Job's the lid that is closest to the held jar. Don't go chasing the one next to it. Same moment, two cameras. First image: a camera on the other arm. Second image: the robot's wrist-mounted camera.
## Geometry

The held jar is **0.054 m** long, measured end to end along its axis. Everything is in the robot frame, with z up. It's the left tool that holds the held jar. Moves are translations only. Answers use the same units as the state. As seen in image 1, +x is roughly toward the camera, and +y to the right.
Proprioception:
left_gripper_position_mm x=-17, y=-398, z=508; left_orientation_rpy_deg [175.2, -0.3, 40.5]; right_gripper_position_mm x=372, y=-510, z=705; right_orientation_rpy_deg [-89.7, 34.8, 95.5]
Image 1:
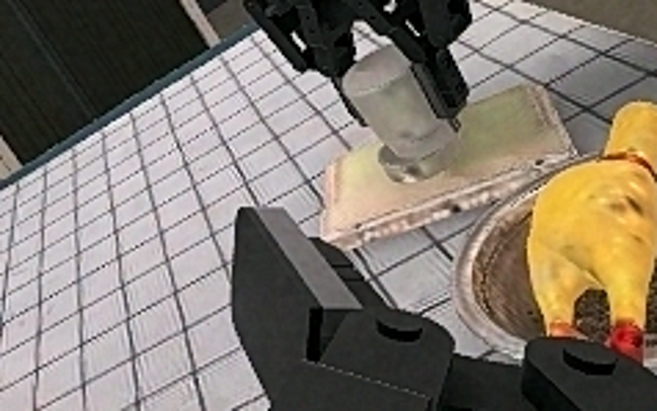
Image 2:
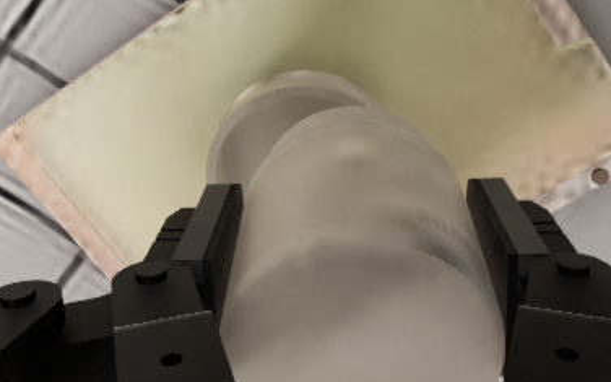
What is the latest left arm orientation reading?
[175.2, -0.3, 40.5]
